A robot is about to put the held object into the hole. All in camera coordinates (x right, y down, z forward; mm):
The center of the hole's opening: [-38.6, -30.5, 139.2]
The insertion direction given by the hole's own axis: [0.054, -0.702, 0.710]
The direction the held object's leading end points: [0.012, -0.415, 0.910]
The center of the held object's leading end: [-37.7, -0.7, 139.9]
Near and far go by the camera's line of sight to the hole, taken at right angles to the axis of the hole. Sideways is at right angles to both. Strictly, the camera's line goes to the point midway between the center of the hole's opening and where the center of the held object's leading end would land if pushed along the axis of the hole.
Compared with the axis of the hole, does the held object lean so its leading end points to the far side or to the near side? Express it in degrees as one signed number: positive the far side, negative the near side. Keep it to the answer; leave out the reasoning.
19.1
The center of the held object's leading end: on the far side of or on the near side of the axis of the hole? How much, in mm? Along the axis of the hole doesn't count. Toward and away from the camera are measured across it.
Far side, 18.5 mm
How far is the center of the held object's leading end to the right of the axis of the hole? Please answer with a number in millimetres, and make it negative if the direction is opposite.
11.5
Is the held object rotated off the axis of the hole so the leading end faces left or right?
Right
